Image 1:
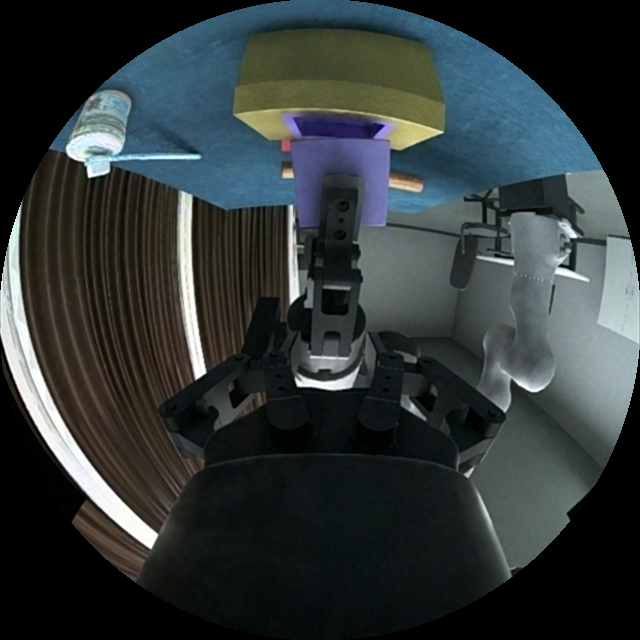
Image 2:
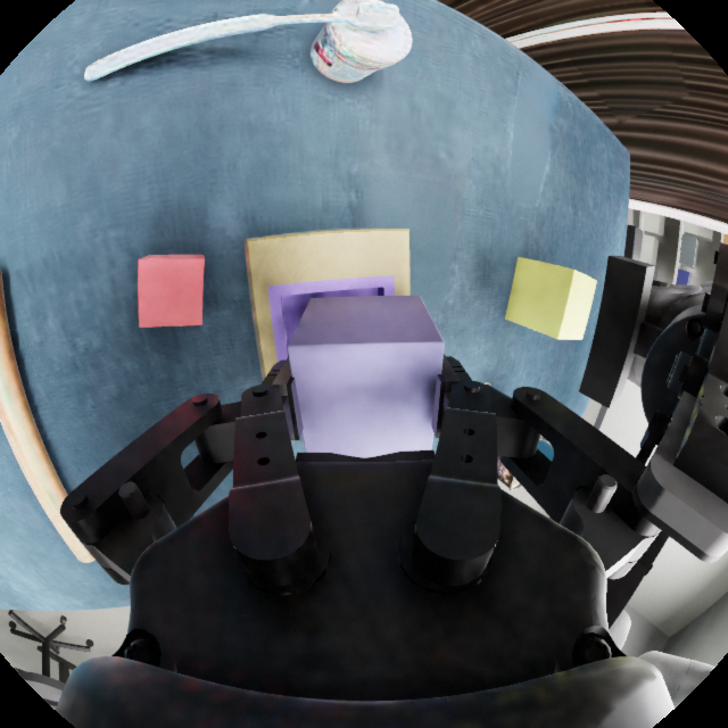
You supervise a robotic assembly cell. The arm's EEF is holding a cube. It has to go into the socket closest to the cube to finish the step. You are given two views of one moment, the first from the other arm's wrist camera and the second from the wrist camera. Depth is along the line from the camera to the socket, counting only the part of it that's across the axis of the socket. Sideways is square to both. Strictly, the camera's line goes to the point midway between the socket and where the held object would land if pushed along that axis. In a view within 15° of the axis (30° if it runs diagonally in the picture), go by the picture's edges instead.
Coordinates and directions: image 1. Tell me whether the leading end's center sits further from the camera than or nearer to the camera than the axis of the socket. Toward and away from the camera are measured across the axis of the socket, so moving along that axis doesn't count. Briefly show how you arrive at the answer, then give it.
Image 1: leading end at [338, 138], socket at [337, 129]
Image 2: leading end at [366, 345], socket at [336, 340]
Let g be the gap along the axis, d the offset away from image 1's camera, and s the offset to the right in image 1
s ≈ 1.0 mm
In image 1 it looks 6.0 mm out along the axis: 0.96 g + 0.27 d = 6.0
In image 2 it looks 12.9 mm across the axis (right is positive): -0.97 d - 0.25 s = 12.9
Solving: g = 10.1 mm, d = -13.6 mm
Final answer: nearer
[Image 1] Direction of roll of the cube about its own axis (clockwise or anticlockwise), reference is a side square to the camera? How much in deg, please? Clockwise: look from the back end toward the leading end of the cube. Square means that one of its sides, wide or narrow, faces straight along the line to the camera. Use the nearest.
3° clockwise
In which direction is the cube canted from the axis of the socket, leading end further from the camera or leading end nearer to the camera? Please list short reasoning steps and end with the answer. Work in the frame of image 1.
If it were straight, the cube would be seen about 77° from end-on
It's seen about 89° from end-on
Its back end leans 89 - 77 = 12° further from the camera, so its leading end points nearer to the camera
Final answer: nearer
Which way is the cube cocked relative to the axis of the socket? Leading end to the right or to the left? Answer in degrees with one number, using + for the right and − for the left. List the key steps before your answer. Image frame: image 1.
Leading end at [338, 138]
20 mm back along its center line: [339, 169]
If it were straight, that would be at [336, 168]
The difference has a component of 3.5 px to the right
At about 1.66 px/mm, that's 3.5 / 1.66 = 2.1 mm
Its back end leans asin(2.1 / 20) = 6° that way, so its leading end points to the left
Final answer: -6
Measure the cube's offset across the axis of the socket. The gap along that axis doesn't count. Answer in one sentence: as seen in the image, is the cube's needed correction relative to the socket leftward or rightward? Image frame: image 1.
Its needed correction is leftward.
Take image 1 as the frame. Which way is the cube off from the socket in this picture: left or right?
right
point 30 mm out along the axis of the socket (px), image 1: [334, 170]
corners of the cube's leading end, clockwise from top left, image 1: [289, 141], [372, 140], [390, 140], [300, 141]
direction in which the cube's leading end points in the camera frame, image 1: [-0.06, -0.70, -0.71]
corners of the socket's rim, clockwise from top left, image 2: [280, 296], [384, 286], [385, 379], [292, 391]
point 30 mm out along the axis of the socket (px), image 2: [345, 362]
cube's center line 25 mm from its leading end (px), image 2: [367, 371]
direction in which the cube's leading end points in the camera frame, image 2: [0.00, -0.49, 0.87]
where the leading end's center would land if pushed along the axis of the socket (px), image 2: [362, 338]
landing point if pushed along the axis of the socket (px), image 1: [339, 124]
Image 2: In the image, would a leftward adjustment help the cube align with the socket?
Yes
